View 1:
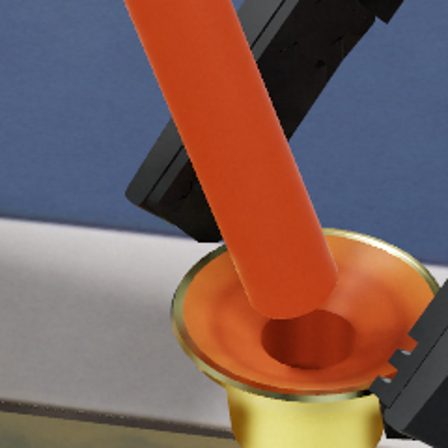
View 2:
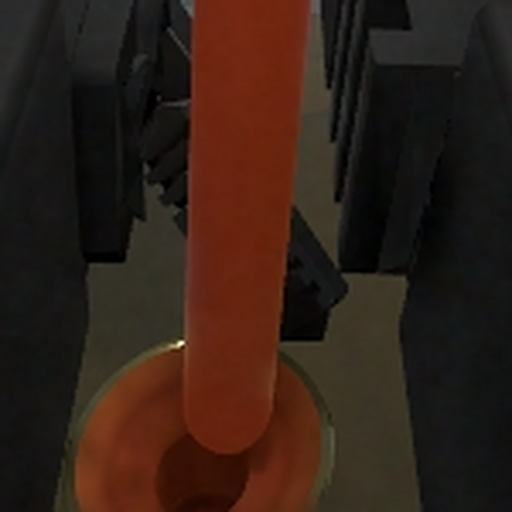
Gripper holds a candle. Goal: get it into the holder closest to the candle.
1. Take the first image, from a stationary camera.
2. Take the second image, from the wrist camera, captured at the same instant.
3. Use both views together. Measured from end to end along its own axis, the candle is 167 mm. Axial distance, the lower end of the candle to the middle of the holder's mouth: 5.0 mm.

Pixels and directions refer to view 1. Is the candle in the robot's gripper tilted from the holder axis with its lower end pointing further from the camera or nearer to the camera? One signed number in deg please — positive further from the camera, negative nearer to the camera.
-2
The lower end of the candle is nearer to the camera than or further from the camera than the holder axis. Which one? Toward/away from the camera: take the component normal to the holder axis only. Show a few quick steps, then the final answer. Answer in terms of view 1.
View 1: lower end at (296, 292), holder at (309, 307)
View 2: lower end at (227, 405), holder at (200, 439)
Let g be the gap along the axis, d the offset away from view 1's camera, and s the offset to the right in view 1
s ≈ -1.7 mm
In view 1 it looks 1.8 mm out along the axis: 0.79 g + 0.62 d = 1.8
In view 2 it looks 3.8 mm across the axis (right is positive): -0.97 d - 0.24 s = 3.8
Solving: g = 5.0 mm, d = -3.5 mm
=> nearer
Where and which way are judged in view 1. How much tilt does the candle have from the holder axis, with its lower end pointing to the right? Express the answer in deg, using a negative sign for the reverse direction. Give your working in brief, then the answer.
Lower end at (296, 292)
30 mm back along its center line: (216, 95)
If it were straight, that would be at (299, 88)
The difference has a component of 83.7 px to the left
At about 8.55 px/mm, that's 83.7 / 8.55 = 9.8 mm
Its back end leans asin(9.8 / 30) = 19° that way, so its lower end points to the right
=> 19
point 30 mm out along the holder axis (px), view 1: (313, 108)
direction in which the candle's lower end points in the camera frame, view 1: [0.36, 0.79, 0.49]
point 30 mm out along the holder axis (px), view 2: (188, 227)
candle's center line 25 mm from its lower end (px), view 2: (235, 282)
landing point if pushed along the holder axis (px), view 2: (229, 439)
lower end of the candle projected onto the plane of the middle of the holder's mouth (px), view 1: (296, 324)
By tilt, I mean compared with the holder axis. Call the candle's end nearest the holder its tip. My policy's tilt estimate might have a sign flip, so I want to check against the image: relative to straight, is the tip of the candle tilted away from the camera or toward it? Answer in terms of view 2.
The tip is tilted away from the camera.
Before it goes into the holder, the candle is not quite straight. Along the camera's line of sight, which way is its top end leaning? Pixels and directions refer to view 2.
Toward the camera
